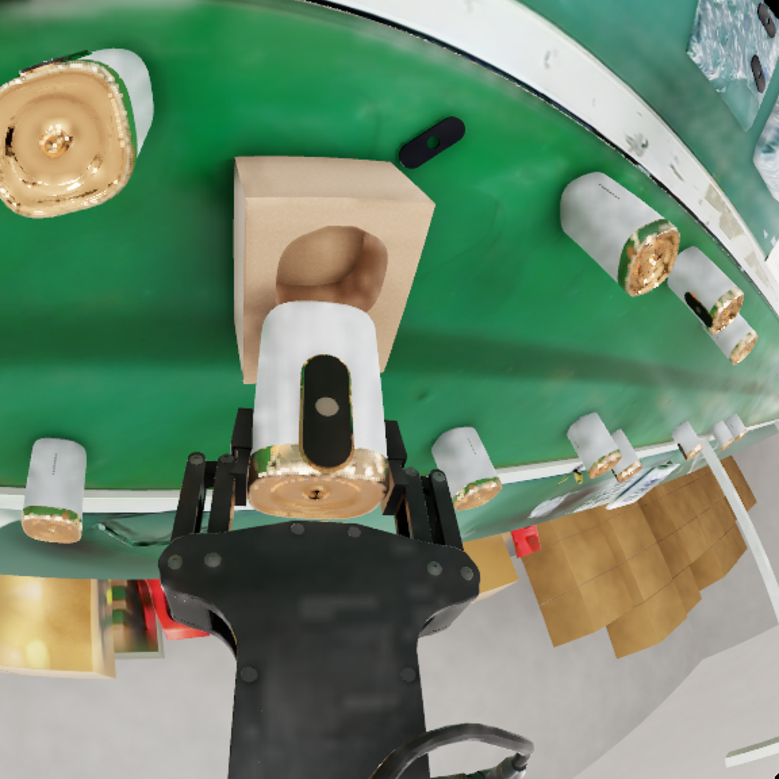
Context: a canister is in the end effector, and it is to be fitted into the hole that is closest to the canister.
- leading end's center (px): (316, 338)
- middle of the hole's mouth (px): (332, 280)
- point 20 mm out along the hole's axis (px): (344, 306)
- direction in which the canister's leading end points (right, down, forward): [0.04, -0.84, 0.54]
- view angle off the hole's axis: 38°
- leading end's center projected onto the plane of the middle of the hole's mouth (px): (307, 311)

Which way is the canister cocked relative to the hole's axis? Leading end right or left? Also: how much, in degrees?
right, 14°

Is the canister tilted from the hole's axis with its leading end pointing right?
yes

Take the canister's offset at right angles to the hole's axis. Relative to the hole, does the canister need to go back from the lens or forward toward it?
Forward toward the lens, 12 mm.

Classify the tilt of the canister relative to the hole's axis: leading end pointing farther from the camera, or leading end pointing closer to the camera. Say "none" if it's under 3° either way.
none

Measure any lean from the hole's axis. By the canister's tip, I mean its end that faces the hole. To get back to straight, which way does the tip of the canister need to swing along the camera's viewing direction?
Away from the camera
